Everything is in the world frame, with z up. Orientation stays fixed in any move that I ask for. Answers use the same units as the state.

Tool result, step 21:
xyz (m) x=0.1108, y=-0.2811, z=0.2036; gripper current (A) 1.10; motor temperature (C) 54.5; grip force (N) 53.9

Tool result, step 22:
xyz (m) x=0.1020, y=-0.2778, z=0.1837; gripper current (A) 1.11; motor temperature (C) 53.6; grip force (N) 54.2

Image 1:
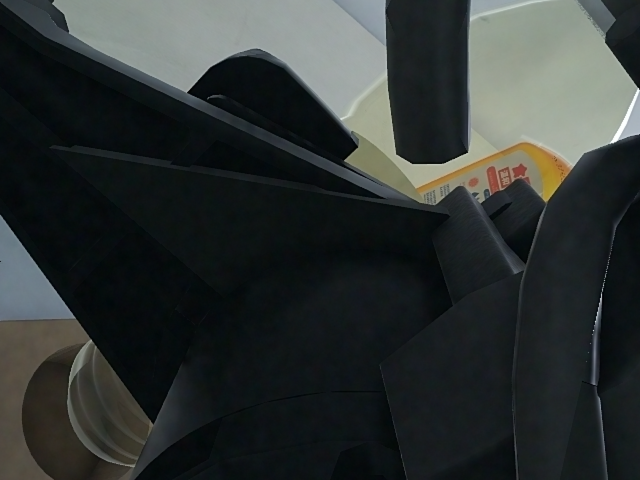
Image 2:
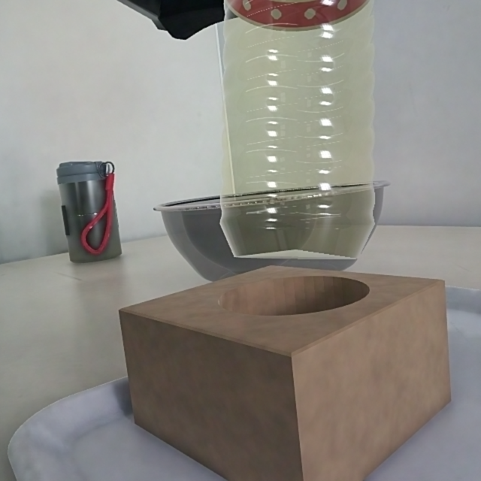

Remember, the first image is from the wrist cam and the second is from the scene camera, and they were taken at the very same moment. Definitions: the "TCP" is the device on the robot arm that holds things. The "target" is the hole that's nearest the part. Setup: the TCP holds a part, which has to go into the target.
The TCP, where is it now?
x=0.1020, y=-0.2778, z=0.1837
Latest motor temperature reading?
53.6 C
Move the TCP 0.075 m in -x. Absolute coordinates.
x=0.0270, y=-0.2778, z=0.1837
